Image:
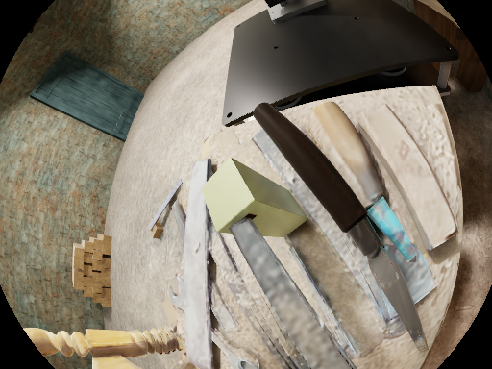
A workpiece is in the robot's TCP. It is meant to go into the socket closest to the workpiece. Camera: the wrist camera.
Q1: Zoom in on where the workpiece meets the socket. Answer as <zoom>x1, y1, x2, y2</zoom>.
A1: <zoom>190, 190, 290, 290</zoom>
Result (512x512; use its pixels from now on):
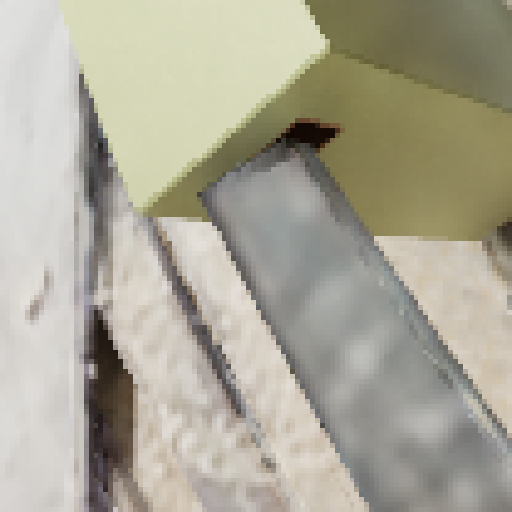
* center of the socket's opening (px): (277, 162)
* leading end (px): (252, 165)
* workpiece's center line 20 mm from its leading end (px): (335, 302)
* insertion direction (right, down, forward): [-0.40, -0.71, 0.58]
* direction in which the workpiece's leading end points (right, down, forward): [-0.49, -0.70, 0.53]
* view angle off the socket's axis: 65 degrees
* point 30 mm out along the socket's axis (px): (383, 373)
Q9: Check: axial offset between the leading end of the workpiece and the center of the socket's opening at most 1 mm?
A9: yes
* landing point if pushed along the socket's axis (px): (249, 161)
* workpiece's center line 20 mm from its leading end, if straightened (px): (321, 308)
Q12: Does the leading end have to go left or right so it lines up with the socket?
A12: right
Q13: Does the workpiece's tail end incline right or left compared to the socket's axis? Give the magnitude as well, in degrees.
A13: 5 degrees right
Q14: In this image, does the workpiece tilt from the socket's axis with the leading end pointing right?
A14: no
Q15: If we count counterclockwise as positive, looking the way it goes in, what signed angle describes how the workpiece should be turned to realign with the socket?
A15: 10°
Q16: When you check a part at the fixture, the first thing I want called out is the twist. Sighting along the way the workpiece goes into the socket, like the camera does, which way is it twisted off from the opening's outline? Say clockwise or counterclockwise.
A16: clockwise
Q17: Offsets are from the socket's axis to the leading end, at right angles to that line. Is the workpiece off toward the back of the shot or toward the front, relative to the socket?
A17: Toward the front
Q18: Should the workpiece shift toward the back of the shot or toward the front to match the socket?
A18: Toward the back
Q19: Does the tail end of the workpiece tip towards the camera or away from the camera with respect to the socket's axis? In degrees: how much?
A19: 2 degrees away
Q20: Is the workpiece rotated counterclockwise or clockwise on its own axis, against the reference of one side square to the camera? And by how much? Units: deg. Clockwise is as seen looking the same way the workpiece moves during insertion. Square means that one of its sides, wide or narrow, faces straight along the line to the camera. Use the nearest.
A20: 19 degrees counterclockwise
